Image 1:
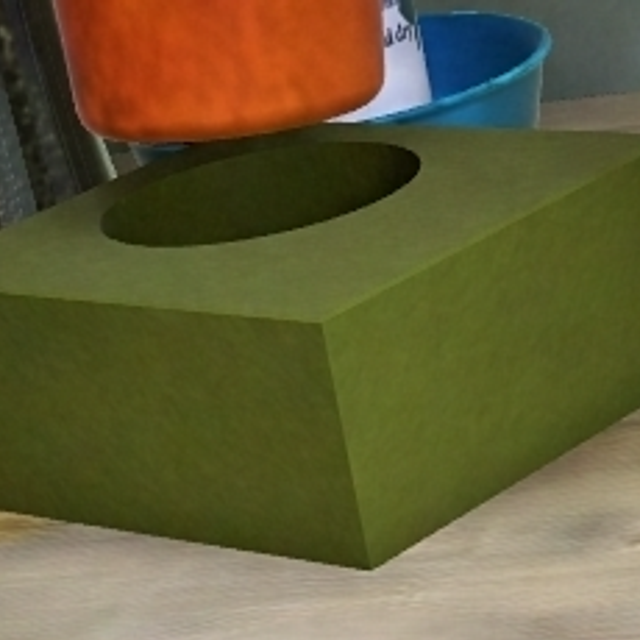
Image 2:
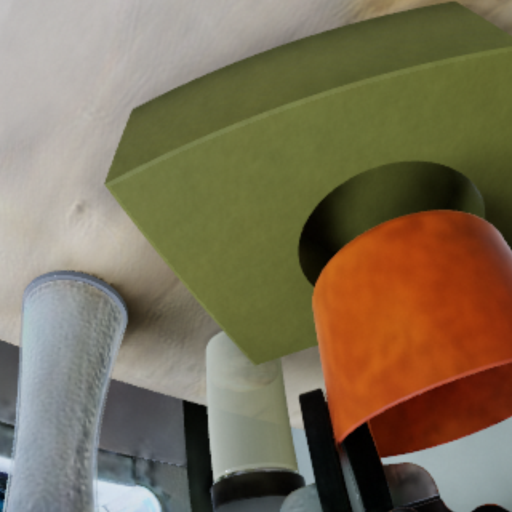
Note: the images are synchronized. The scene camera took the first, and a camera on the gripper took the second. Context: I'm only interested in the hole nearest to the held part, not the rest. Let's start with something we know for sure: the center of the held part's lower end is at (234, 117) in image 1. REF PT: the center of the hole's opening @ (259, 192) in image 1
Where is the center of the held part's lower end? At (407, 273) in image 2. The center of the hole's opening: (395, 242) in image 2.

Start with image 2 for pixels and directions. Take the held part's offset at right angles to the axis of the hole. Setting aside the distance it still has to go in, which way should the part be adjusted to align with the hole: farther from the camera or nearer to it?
Farther

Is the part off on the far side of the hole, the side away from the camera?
No

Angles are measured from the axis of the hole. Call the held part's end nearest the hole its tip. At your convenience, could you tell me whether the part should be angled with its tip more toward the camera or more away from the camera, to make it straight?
Away

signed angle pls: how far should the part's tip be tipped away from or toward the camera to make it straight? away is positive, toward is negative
+6°
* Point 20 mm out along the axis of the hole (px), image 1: (241, 103)
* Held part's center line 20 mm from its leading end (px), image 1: (222, 24)
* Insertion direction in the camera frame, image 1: [0.19, 0.93, 0.32]
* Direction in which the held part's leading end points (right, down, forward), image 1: [0.12, 0.96, 0.24]
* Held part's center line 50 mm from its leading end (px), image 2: (461, 413)
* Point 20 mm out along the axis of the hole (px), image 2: (412, 283)
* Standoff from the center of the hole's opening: 18.0 mm
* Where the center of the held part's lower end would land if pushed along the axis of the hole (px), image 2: (392, 236)
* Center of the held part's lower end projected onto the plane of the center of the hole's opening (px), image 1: (250, 197)

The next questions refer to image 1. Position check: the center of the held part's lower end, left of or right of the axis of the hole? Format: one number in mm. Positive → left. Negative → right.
+2.1

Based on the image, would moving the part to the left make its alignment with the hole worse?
Yes

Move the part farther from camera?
Yes

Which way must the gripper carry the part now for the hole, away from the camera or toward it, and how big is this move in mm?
Away from the camera, 2.9 mm.
